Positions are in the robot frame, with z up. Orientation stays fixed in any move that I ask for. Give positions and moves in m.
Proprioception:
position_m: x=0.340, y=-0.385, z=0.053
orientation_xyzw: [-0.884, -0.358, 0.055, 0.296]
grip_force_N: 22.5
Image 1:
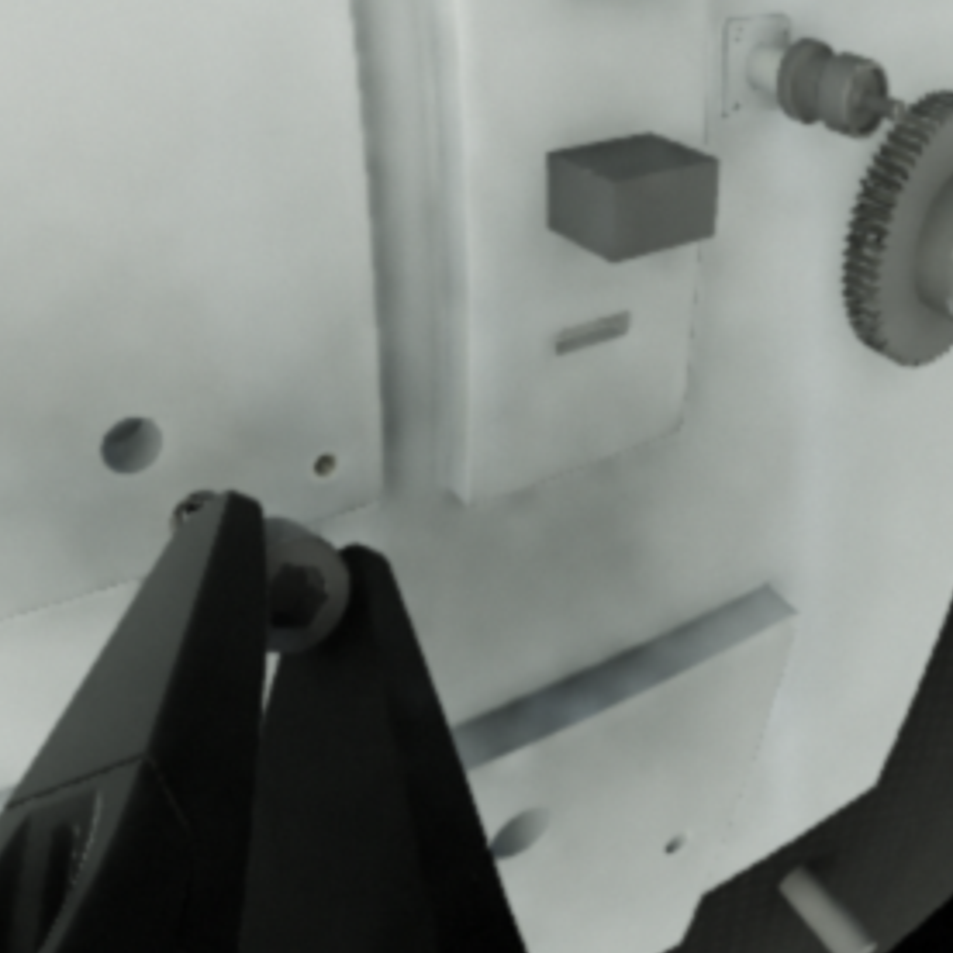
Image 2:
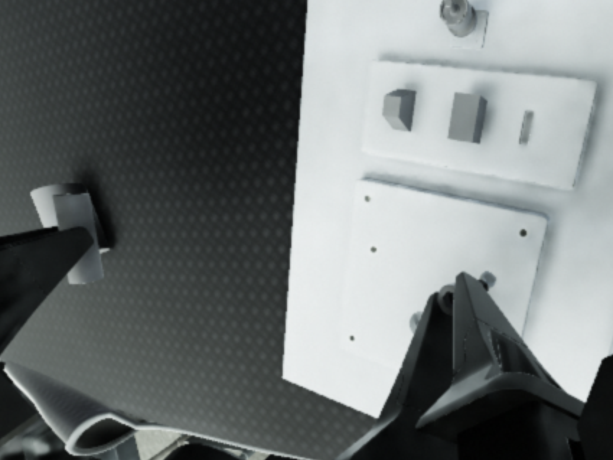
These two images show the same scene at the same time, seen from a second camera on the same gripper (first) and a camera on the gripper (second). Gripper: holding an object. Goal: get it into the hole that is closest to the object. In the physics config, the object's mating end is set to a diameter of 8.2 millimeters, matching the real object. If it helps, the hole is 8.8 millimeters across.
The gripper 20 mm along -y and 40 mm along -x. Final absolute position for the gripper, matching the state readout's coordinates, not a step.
x=0.300, y=-0.405, z=0.053
